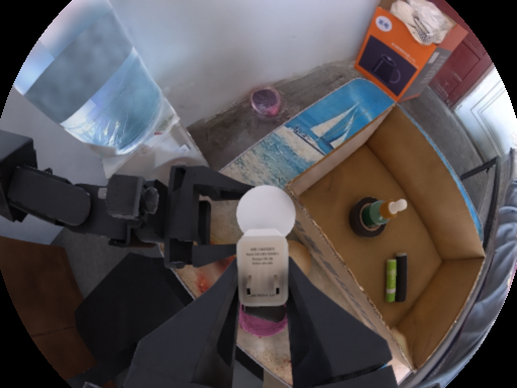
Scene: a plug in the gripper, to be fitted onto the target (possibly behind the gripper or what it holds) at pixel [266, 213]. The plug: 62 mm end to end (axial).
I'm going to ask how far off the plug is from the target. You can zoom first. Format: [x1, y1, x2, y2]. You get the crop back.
[180, 150, 390, 360]
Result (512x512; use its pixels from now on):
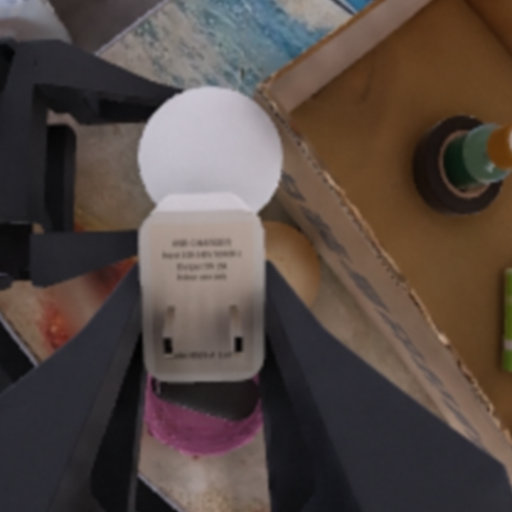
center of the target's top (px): [210, 154]
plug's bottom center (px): [202, 255]
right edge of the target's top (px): [282, 153]
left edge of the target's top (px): [138, 154]
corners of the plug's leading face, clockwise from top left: [159, 193], [243, 191], [244, 312], [162, 314]
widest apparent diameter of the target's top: 144 px
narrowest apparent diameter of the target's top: 140 px
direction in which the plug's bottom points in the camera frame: [0.02, 0.11, 0.99]

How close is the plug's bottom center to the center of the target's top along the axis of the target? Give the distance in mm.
Hard to tell from nearly end-on: roughly 2 to 19 mm. A side view would settle it.
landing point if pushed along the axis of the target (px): [202, 253]

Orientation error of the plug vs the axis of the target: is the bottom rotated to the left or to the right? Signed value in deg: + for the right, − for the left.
0

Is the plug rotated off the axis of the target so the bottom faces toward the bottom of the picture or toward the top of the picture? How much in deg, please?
up, 9°

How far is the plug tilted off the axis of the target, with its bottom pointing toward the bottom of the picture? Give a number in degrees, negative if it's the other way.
-9

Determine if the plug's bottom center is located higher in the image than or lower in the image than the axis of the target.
lower

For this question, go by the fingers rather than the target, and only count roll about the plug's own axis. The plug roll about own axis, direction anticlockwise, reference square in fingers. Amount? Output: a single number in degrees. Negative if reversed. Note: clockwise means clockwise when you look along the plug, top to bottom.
1
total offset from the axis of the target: 34.1 mm
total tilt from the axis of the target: 9°
